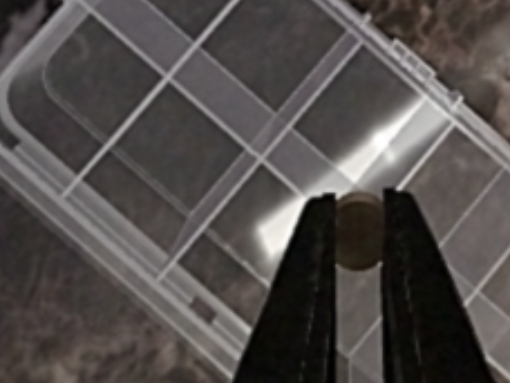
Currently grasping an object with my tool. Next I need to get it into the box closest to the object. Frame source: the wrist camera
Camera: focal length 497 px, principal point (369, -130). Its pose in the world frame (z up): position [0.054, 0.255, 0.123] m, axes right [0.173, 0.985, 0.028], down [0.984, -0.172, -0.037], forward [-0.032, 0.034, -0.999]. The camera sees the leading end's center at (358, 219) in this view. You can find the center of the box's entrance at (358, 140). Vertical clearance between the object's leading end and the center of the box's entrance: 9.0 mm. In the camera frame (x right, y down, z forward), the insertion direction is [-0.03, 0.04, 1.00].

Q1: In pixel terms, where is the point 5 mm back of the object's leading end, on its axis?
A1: (358, 238)
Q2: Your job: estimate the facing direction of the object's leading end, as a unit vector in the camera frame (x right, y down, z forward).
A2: [-0.03, 0.04, 1.00]
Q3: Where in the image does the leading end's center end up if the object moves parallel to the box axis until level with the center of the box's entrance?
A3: (357, 190)
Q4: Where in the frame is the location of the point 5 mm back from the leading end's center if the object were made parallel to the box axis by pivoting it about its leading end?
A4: (358, 239)
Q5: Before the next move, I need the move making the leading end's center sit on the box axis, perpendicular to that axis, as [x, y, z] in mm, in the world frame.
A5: [-9.6, 1.8, 0.0]
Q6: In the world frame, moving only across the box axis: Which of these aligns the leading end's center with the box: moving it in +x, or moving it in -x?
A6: -x
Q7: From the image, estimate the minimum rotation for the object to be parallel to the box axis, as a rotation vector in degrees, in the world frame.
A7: [0, 0, 0]
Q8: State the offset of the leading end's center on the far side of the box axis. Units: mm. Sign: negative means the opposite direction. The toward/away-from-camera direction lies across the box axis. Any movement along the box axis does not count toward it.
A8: 10
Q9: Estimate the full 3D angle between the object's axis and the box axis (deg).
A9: 0°
